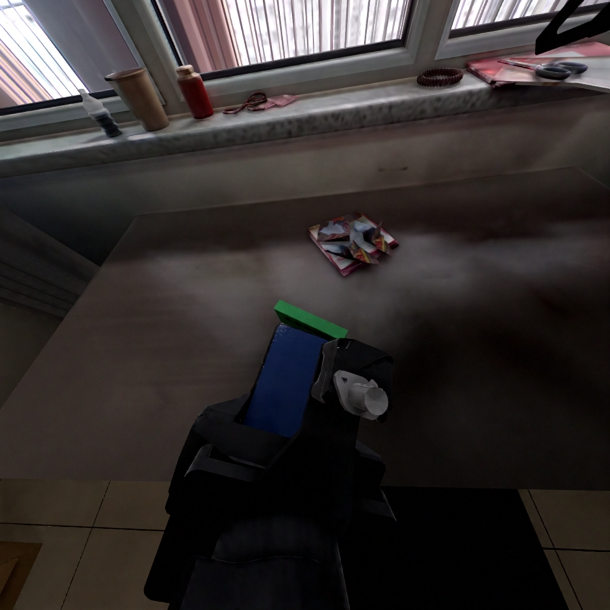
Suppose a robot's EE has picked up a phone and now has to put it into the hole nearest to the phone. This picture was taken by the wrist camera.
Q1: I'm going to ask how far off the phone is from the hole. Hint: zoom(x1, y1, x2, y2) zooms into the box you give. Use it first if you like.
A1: zoom(170, 210, 400, 440)
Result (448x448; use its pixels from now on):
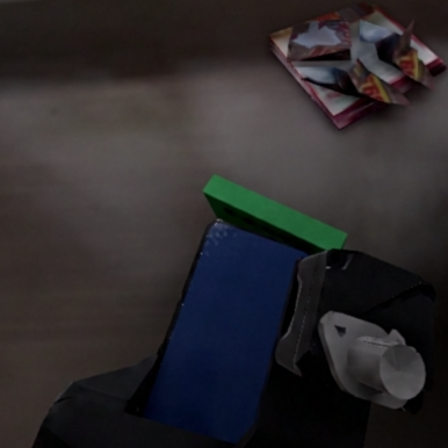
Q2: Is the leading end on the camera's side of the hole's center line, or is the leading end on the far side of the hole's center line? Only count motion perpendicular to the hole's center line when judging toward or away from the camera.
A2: camera's side
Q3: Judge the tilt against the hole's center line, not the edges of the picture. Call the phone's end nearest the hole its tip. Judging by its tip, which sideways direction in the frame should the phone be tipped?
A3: Right
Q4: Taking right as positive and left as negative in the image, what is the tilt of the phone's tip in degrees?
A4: -13°
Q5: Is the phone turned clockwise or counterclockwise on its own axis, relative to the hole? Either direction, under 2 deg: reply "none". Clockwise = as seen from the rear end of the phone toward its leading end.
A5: clockwise
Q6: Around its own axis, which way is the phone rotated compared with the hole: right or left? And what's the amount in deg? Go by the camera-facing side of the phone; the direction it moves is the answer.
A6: 20 deg right
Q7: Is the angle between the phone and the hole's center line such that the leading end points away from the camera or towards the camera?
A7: away
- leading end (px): (263, 236)
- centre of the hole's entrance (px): (267, 230)
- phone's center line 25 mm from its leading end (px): (254, 271)
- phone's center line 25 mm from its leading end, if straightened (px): (244, 269)
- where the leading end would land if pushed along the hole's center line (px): (272, 221)
